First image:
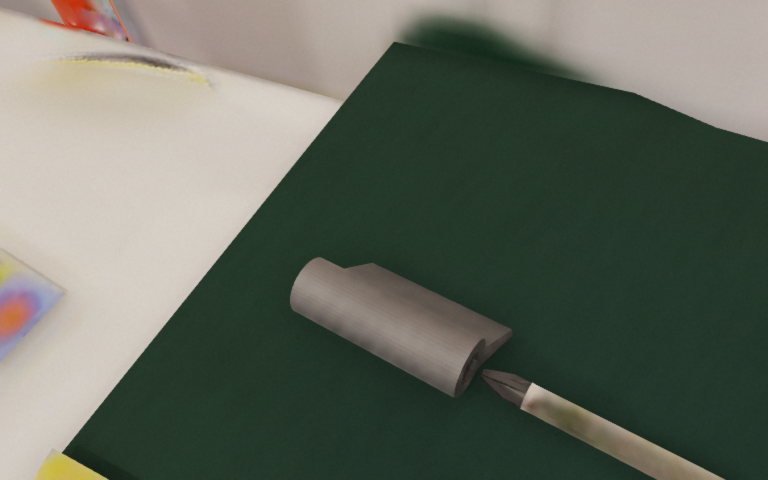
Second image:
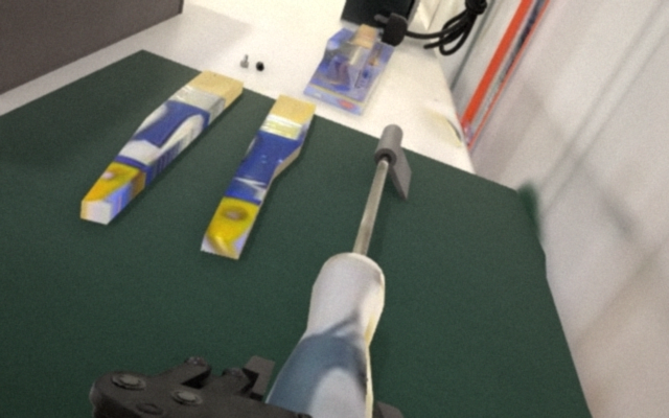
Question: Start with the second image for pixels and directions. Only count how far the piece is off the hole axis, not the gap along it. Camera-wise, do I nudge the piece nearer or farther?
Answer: farther

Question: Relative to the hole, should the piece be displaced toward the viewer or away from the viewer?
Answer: Away from the viewer

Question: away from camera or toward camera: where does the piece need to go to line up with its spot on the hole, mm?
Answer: away from camera, 1.6 mm
